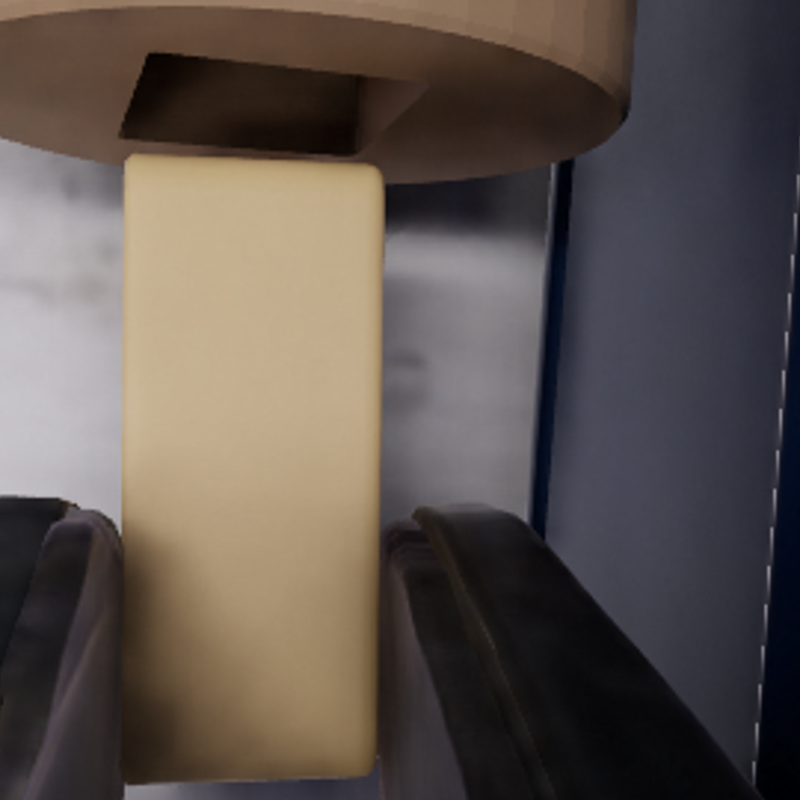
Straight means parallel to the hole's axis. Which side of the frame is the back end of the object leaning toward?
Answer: Right
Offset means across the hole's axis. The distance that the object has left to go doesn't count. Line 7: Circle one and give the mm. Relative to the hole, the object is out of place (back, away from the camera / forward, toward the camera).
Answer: Back, away from the camera, 4 mm
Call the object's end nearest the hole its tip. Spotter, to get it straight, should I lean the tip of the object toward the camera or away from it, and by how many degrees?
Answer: Away from the camera, 2°
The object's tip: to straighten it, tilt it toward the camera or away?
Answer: Away, by 2°.
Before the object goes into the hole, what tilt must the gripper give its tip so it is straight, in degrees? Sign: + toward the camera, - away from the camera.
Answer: -2°
